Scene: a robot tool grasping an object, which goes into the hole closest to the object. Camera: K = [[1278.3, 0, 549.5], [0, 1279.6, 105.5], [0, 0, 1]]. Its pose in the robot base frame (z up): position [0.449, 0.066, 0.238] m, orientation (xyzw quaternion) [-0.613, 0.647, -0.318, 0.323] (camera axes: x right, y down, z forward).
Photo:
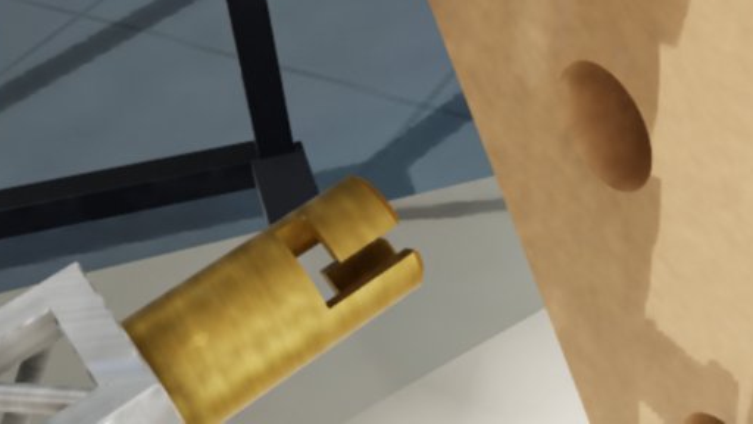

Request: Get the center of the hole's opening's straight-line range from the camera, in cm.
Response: 16.5 cm
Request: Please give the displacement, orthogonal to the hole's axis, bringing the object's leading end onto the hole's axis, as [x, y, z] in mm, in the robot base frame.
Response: [0.5, 0.4, -2.3]
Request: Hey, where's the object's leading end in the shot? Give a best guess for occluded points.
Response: (389, 227)
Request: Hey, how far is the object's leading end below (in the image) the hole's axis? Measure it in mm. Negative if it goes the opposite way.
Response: -1.2
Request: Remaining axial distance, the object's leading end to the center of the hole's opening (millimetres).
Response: 32.9 mm
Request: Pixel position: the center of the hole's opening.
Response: (603, 126)
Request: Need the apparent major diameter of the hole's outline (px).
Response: 144
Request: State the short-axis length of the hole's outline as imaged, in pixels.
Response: 75
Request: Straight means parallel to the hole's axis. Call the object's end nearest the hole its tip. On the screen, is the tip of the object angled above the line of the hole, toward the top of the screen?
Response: Yes
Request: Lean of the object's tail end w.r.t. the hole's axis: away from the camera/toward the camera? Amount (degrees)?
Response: 8° away
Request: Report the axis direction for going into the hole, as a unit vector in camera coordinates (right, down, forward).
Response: [0.78, -0.39, 0.50]
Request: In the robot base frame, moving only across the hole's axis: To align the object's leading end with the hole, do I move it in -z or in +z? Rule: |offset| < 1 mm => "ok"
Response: -z
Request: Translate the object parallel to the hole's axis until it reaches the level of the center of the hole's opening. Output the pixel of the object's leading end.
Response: (606, 114)
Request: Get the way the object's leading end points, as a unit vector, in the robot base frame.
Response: [0.57, -0.81, 0.18]
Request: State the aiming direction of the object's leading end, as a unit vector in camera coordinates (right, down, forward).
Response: [0.78, -0.51, 0.37]
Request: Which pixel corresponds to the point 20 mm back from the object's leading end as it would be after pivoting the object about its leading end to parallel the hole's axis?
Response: (232, 308)
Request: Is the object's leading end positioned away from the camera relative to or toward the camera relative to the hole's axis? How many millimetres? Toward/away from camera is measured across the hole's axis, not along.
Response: 2.1 mm toward
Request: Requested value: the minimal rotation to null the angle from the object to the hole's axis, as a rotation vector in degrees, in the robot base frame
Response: [8, 6, 2]
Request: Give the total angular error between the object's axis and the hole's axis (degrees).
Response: 10
